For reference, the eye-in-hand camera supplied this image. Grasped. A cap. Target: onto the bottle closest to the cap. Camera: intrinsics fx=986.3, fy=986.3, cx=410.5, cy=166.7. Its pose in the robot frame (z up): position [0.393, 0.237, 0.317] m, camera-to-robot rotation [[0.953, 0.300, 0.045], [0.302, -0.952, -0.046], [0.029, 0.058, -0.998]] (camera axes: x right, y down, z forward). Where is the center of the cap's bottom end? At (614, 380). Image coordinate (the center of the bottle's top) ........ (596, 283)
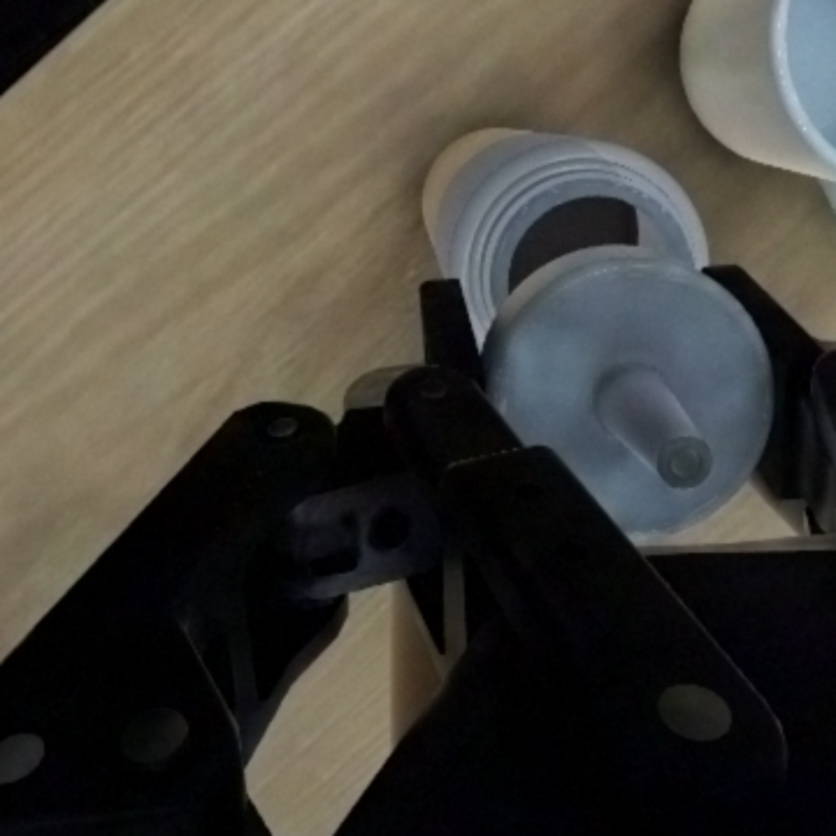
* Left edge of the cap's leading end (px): (477, 381)
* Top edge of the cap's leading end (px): (615, 243)
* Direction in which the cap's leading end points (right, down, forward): [-0.03, -0.06, 1.00]
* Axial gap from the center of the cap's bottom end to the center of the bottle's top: 25 mm
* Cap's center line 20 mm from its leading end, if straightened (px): (651, 423)
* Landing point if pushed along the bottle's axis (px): (580, 340)
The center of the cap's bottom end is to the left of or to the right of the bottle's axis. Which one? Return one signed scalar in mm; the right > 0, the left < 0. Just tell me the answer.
-3
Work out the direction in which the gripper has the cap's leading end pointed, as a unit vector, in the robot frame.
[-0.01, 0.00, -1.00]
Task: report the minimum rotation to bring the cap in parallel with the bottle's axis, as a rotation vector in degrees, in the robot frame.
[0, 0, 0]
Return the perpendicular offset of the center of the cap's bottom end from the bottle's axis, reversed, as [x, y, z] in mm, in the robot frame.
[-0.5, 10.1, 0.0]
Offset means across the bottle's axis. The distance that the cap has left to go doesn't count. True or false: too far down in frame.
True
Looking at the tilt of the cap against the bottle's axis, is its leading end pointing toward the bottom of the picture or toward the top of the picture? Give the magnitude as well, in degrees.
0°
